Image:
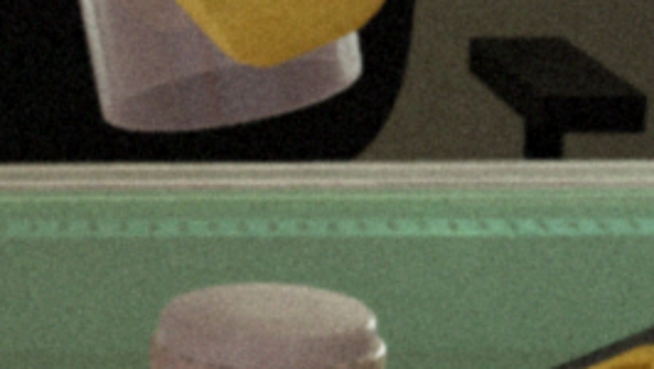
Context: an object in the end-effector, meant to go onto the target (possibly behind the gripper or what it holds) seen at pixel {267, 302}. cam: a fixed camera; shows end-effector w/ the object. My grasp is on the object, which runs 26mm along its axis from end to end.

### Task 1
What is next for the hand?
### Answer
Swing the object's top 11° right and 4° to the far side, pivoting on its bottom. Move the object 4 mm right and 9 mm to the near side. Then guide it straight on.
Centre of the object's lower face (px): [231, 93]
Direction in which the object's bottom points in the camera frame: [0.19, 0.94, 0.28]
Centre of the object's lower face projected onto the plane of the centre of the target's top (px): [228, 280]
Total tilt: 11°
